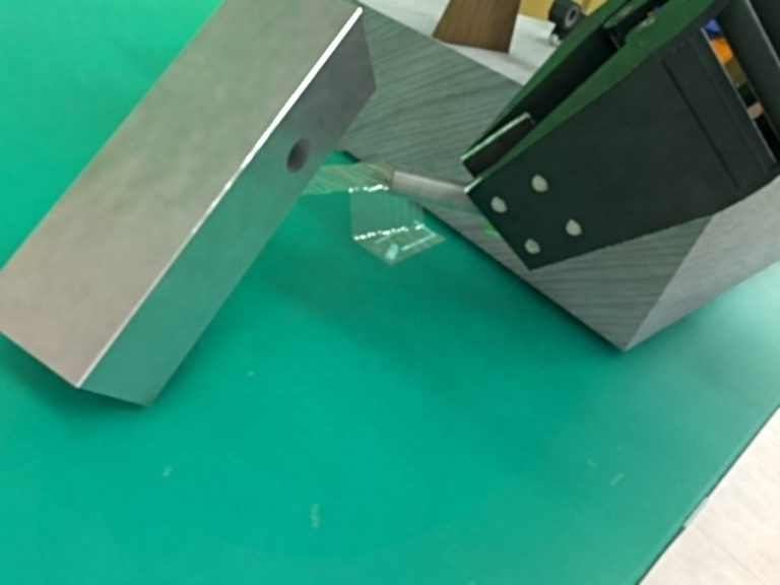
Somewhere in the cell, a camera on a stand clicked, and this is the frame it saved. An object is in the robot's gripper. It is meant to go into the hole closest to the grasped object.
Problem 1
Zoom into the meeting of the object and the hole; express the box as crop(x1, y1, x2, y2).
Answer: crop(240, 30, 510, 300)
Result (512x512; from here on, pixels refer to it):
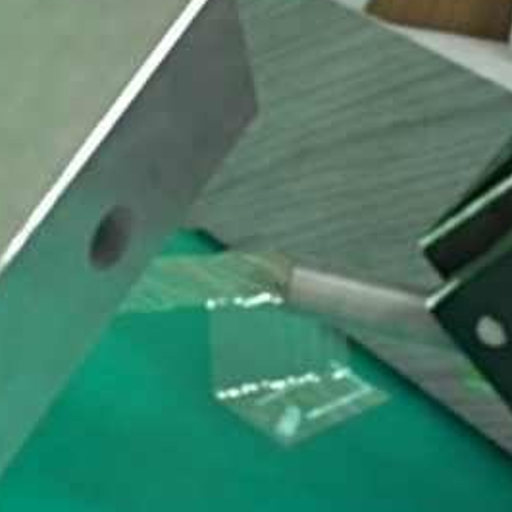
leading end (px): x=287, y=283
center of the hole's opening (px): x=112, y=238
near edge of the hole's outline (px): x=95, y=230
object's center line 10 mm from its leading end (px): x=358, y=300
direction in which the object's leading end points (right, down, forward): [-0.97, -0.23, -0.03]
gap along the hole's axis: 26.8 mm
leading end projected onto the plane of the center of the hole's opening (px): x=128, y=202
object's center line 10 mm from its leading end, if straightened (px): x=350, y=315
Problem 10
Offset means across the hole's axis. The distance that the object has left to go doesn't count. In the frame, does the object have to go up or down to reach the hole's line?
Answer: It has to go down in the frame.
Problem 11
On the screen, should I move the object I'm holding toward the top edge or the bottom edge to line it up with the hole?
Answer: bottom
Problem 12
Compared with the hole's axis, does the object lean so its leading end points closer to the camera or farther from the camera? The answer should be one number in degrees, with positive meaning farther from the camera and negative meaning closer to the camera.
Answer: -19
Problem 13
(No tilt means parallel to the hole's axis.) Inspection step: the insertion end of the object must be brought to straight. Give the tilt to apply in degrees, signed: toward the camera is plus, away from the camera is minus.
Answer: -19°
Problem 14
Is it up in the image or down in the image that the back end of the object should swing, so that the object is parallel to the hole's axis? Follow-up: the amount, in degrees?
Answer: 13 degrees down
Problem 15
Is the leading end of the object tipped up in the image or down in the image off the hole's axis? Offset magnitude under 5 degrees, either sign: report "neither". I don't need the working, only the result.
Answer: down
